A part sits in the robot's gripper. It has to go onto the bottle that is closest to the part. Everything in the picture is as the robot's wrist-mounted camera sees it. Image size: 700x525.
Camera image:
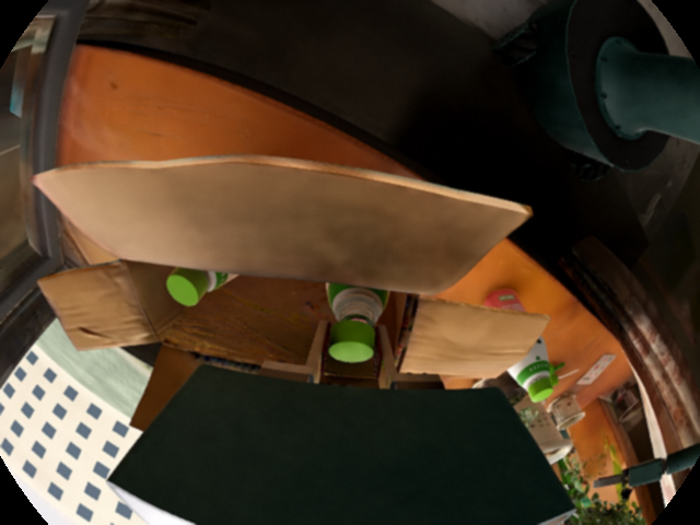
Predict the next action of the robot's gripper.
Swing the part's tail end 11.5 degrees to the near side, pivoting on its leading end. Shift the part 3 mm right. Then slide it straight on.
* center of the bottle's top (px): (356, 327)
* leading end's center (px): (352, 332)
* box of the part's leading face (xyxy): [329, 319, 374, 343]
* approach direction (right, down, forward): [0.05, -0.52, 0.85]
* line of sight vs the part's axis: 57.8 degrees
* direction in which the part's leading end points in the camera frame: [0.05, -0.68, 0.73]
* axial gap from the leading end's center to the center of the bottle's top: 5 mm
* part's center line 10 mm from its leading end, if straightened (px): (351, 343)
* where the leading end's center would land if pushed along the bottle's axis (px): (352, 327)
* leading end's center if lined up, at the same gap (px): (356, 332)
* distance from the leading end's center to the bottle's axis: 3 mm
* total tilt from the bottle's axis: 11.5 degrees
